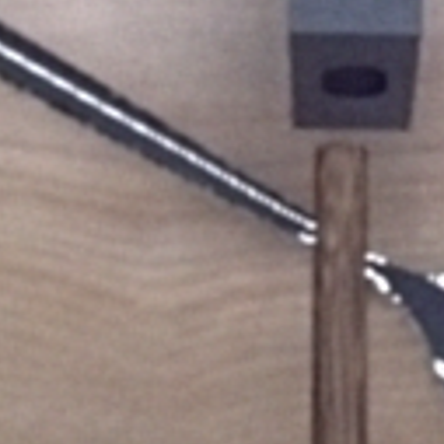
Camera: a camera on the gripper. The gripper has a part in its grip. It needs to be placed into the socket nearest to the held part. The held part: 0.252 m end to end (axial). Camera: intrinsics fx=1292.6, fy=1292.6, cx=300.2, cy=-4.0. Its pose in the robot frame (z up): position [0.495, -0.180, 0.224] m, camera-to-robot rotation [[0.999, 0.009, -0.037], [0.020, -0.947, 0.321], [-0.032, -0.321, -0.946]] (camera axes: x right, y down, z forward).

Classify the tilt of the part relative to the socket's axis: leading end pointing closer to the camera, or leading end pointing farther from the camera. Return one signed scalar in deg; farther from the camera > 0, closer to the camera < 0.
-5.7
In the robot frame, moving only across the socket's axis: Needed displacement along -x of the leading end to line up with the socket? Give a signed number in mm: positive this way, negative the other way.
-1.7
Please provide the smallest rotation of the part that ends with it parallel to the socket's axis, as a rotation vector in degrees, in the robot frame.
[-6, 0, 0]
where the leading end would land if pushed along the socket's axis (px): (341, 81)
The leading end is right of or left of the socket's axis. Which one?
left
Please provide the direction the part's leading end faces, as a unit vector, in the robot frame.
[0.00, 0.99, -0.14]
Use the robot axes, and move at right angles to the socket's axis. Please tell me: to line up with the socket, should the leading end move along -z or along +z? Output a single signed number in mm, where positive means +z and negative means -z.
-0.2
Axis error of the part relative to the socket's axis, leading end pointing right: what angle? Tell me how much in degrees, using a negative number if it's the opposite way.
-0.3
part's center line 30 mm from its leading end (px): (339, 373)
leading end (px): (341, 149)
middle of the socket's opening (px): (354, 82)
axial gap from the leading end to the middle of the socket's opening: 10.5 mm
